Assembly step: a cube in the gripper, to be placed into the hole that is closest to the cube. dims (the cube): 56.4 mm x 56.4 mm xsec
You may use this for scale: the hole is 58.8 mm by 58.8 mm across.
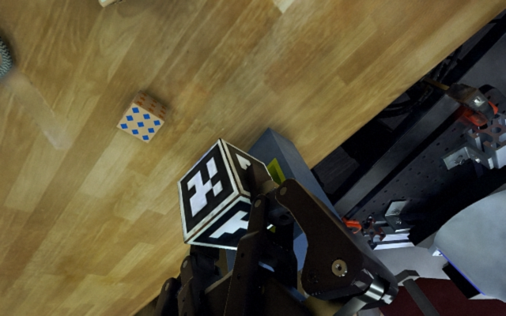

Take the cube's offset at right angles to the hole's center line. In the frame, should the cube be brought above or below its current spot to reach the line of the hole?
Above
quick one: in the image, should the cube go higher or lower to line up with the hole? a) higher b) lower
a
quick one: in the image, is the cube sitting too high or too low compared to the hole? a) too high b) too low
b
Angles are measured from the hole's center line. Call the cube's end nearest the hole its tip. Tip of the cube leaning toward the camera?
No
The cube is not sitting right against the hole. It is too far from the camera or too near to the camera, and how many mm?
Too near to the camera, by 9.1 mm.
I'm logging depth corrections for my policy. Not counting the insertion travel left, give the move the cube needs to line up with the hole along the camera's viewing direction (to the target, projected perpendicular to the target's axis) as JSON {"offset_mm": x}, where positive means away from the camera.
{"offset_mm": 9.1}
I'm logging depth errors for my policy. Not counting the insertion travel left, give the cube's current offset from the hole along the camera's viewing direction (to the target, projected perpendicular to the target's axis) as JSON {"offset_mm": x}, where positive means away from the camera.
{"offset_mm": -9.1}
